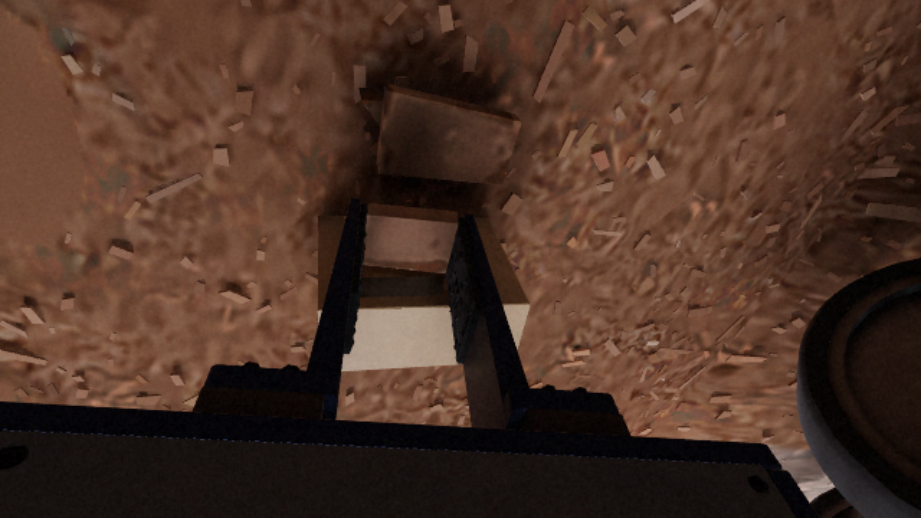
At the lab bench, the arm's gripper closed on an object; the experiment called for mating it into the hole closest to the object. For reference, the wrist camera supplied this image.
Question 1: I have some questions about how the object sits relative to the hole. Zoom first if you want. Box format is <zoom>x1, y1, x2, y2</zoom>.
<zoom>310, 150, 490, 330</zoom>
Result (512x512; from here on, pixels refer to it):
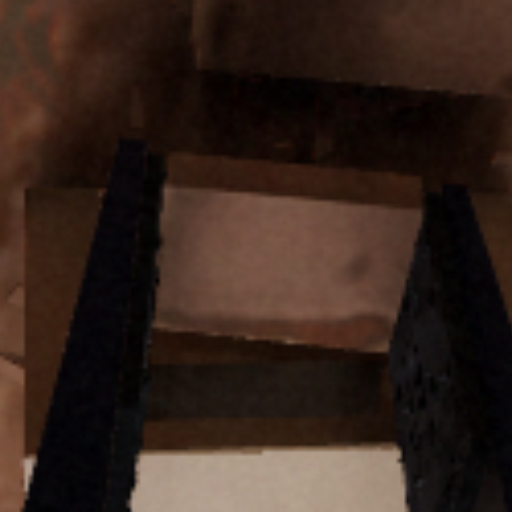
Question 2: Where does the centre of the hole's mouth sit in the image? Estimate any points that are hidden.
(260, 389)
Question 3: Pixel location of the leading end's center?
(269, 325)
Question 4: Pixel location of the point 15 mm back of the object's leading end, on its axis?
(279, 235)
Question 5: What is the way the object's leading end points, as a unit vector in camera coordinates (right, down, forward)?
[-0.15, 0.79, 0.60]
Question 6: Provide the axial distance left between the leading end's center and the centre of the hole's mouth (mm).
9.4
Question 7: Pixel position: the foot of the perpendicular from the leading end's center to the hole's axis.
(266, 335)
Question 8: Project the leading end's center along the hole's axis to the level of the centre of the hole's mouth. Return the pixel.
(263, 380)
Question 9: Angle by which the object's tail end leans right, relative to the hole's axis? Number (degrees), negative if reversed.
0
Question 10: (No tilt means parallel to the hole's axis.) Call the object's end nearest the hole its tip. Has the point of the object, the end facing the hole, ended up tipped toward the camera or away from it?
Away from it
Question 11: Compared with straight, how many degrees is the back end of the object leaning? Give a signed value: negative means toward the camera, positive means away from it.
-2°
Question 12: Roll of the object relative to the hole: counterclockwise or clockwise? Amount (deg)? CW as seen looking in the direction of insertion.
9° clockwise
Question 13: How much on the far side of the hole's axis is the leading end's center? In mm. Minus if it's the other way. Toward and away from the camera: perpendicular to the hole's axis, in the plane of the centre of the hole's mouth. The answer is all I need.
2.2
